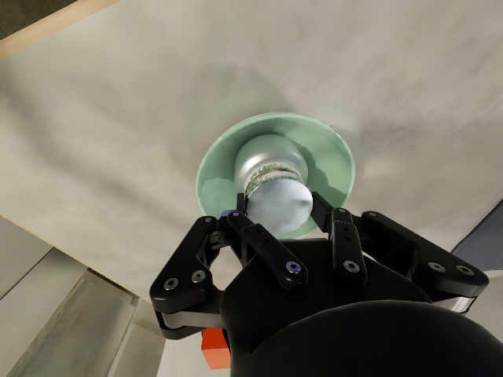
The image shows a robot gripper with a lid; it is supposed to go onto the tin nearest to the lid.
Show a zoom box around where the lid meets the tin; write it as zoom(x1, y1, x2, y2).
zoom(220, 160, 320, 260)
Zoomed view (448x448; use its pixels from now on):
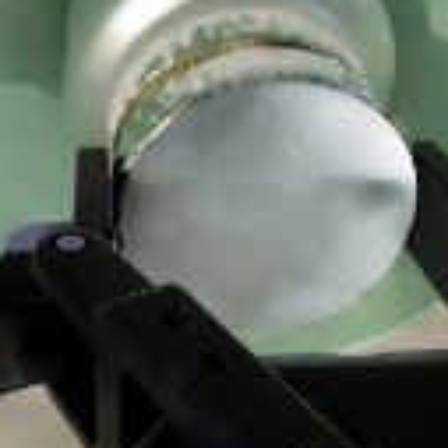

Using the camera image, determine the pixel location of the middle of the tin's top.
(247, 150)

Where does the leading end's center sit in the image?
(256, 182)

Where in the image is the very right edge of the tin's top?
(379, 113)

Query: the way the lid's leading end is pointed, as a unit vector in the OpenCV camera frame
[-0.05, -0.45, 0.89]

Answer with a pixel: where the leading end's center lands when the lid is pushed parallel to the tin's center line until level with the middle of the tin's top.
(251, 167)

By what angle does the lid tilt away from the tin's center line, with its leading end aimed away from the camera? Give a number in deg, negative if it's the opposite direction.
+8.4

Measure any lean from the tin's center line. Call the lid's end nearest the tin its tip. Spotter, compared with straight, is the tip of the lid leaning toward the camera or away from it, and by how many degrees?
Away from the camera, 8.4°

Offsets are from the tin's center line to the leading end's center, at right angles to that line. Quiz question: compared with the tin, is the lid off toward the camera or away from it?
Away from it

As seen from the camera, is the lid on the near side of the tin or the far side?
far

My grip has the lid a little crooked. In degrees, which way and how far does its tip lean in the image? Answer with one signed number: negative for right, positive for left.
2.2°

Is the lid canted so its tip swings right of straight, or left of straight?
Left
